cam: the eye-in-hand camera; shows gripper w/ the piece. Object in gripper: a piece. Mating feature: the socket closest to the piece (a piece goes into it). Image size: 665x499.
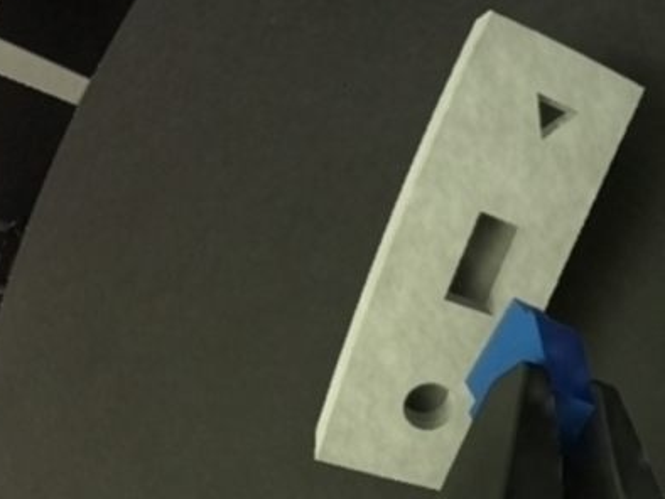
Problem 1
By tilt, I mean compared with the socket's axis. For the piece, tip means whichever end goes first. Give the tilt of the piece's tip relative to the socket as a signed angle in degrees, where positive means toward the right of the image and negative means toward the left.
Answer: -5°
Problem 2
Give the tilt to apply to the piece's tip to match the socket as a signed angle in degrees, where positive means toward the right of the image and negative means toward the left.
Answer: +5°
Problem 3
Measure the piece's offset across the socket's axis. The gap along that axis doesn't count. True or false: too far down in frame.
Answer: False
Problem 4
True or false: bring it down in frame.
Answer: True
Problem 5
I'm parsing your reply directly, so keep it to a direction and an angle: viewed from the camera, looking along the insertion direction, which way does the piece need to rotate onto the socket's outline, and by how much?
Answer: counterclockwise 6°
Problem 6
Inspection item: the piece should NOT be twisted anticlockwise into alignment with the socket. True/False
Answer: False
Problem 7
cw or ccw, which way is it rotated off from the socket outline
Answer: cw
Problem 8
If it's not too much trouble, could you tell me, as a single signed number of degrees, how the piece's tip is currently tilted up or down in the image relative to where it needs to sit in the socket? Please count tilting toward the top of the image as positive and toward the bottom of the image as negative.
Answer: +7°
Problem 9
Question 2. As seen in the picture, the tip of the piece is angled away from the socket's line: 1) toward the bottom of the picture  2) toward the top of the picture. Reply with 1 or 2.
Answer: 2
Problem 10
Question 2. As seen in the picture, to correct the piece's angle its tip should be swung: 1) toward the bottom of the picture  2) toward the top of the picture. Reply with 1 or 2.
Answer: 1
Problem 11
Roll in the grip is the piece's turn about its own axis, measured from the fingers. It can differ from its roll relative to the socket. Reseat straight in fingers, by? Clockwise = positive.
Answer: -5°
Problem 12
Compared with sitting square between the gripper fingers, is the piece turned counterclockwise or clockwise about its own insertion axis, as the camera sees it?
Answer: Clockwise
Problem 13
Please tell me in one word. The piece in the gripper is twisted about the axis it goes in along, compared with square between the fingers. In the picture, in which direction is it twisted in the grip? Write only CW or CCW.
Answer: CW
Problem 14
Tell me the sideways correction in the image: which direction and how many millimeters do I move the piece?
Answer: Right, 11 mm
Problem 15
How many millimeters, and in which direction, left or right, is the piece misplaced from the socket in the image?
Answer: 11 mm, left
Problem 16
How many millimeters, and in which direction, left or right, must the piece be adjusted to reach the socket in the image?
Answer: 11 mm, right
